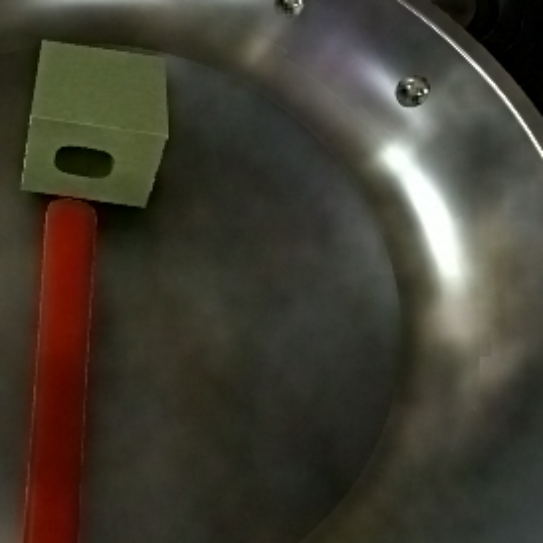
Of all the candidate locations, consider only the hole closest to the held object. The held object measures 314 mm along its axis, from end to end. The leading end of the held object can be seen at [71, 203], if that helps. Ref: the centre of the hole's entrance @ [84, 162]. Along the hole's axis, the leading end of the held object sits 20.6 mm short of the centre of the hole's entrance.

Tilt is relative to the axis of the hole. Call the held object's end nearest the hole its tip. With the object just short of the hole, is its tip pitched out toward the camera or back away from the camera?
Out toward the camera
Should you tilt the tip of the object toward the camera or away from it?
away
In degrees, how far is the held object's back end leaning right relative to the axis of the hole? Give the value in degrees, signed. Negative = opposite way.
+1
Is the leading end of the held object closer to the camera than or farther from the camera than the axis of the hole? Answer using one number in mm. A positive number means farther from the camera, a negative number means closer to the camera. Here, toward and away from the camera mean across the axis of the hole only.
+0.5
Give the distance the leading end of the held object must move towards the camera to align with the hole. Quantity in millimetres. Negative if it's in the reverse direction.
+0.5
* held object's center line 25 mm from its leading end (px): [67, 263]
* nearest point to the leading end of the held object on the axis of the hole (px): [81, 202]
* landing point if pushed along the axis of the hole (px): [75, 162]
